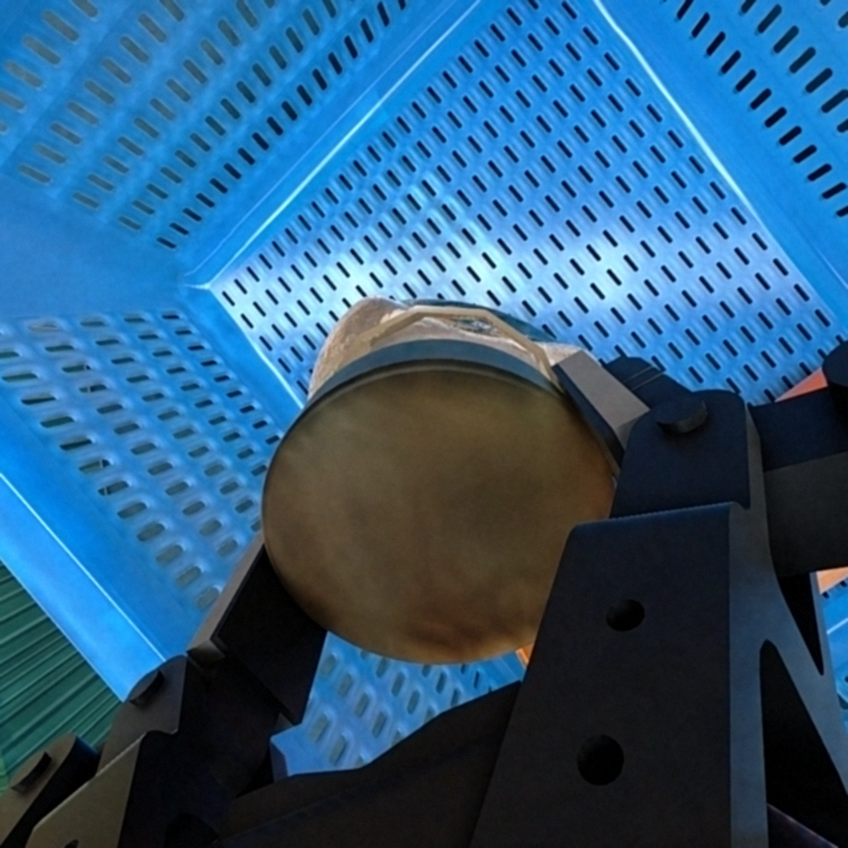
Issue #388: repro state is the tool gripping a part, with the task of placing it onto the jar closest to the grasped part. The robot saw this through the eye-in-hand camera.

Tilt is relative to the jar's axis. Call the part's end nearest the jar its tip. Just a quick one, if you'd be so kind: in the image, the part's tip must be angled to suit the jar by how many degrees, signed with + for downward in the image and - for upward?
+15°
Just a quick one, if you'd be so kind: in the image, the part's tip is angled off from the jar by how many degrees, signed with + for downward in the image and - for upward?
-15°
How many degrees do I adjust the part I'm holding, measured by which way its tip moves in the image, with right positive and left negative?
6°
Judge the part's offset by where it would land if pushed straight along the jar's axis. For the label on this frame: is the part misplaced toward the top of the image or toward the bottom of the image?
Bottom
